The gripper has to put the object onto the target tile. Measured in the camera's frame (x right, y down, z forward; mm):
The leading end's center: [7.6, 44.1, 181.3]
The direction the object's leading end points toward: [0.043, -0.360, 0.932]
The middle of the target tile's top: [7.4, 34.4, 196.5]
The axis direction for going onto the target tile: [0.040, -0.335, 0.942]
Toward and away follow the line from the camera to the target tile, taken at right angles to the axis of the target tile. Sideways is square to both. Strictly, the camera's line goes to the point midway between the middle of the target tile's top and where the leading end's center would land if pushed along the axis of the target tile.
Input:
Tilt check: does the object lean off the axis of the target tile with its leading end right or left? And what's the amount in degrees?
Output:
right, 0.2 degrees
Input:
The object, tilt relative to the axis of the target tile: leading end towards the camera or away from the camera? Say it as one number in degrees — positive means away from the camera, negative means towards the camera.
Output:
-1.6
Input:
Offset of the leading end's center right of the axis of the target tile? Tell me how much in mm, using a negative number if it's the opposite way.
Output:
0.9
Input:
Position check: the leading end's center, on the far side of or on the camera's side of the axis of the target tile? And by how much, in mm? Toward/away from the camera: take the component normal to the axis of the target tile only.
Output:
far side, 4.0 mm
